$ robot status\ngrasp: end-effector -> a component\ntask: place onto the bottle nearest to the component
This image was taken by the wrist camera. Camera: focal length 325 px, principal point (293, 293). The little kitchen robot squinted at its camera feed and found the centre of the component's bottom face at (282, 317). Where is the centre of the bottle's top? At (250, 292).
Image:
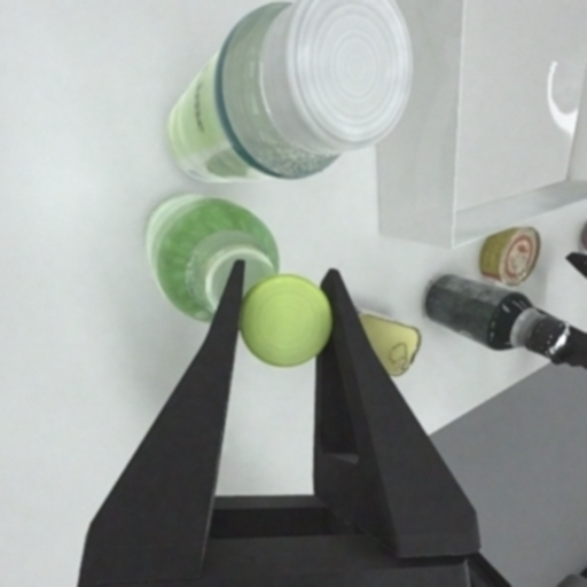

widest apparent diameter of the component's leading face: 88 px
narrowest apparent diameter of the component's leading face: 86 px
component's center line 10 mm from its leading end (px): (286, 320)
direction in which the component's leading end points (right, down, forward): [-0.15, -0.01, 0.99]
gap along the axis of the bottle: 19 mm
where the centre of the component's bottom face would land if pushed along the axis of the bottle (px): (262, 300)

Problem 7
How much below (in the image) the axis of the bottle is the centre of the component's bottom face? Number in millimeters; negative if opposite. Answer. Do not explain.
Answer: 4

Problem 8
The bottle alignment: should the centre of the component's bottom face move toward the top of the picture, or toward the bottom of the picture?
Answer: up

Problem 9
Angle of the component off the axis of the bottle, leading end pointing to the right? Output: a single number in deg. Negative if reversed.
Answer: 17

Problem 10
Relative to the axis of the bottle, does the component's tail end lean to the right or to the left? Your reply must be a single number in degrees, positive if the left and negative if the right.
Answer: 17

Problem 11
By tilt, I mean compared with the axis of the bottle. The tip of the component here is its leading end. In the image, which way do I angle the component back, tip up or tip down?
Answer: Tip up
